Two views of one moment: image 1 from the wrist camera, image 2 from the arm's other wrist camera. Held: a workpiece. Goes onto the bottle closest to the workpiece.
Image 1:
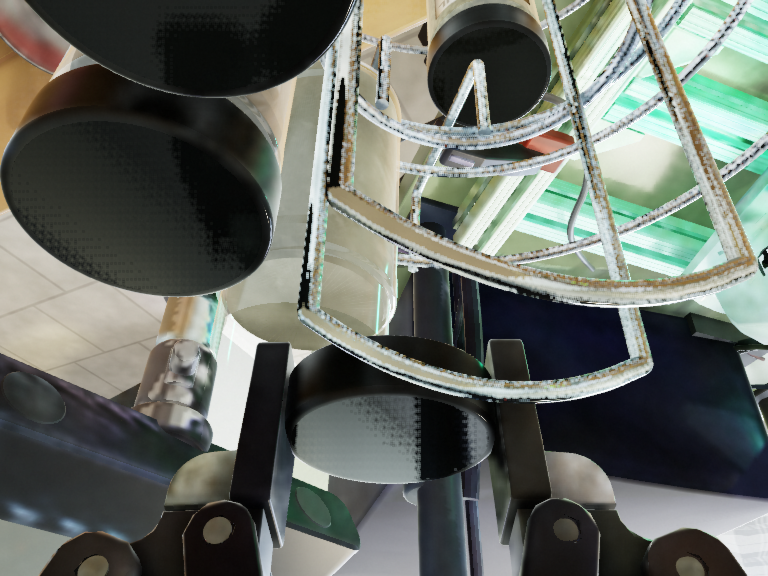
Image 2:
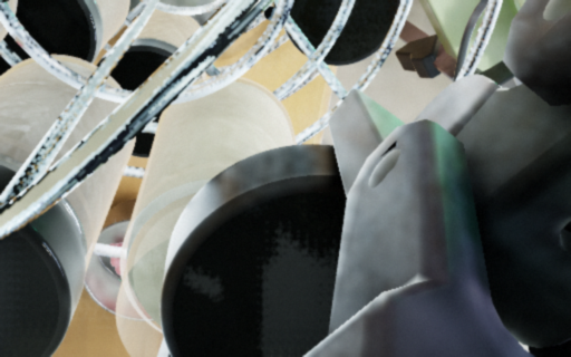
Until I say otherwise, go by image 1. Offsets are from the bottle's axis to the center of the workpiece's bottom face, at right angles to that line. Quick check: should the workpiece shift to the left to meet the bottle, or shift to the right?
It should shift to the left.
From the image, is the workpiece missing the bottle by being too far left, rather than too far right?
No
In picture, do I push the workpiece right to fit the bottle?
No
